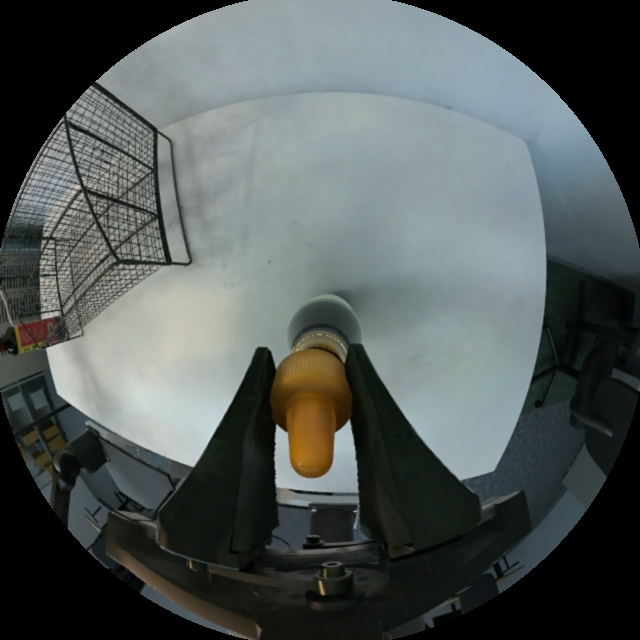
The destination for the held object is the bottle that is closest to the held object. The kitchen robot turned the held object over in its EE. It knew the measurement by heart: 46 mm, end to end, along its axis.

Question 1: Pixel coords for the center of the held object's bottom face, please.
[311, 382]
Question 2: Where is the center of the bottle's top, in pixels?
[317, 374]
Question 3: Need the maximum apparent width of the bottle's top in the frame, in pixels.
58 px
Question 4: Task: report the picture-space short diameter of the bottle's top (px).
52 px
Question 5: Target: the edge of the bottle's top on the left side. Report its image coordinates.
[289, 367]
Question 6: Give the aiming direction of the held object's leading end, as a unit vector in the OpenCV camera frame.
[-0.04, -0.27, 0.96]
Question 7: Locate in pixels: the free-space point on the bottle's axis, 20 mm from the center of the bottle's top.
[312, 395]
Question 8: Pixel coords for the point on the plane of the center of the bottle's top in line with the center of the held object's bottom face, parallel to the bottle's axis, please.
[312, 377]
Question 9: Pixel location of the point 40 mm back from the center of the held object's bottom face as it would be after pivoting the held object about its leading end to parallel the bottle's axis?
[295, 443]
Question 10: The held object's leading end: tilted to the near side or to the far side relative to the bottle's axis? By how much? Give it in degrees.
Near side, 5.4°
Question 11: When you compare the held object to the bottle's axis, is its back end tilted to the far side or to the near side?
Far side
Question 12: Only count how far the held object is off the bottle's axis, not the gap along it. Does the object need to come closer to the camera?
Yes.
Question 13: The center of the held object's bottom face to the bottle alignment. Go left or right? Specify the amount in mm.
Right, 1.9 mm
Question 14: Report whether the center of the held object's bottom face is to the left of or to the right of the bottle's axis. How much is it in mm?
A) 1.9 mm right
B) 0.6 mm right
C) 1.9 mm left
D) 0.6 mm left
C
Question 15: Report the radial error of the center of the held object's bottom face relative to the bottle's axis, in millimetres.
2.7 mm
